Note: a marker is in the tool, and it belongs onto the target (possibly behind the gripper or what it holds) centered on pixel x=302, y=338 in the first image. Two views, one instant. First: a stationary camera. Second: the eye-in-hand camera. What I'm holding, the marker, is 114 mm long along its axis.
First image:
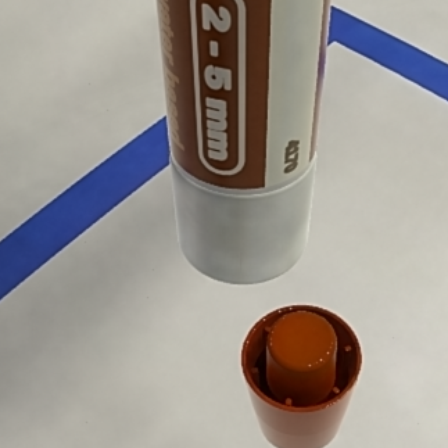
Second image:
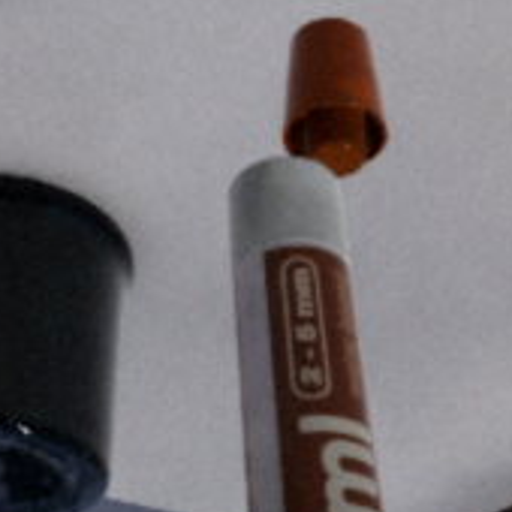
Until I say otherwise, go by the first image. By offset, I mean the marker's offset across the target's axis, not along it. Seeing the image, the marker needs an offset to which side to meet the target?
The right

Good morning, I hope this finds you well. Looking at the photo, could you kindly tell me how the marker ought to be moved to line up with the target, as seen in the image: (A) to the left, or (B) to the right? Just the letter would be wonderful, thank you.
B

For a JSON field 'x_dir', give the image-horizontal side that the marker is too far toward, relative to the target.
left

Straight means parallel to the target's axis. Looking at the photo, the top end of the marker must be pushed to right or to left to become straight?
left

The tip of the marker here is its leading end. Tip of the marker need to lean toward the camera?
No

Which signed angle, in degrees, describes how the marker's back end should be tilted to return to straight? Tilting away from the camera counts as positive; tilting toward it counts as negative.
-3°

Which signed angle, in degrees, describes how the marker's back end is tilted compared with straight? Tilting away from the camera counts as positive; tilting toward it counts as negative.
+3°

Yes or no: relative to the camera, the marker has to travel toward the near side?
Yes
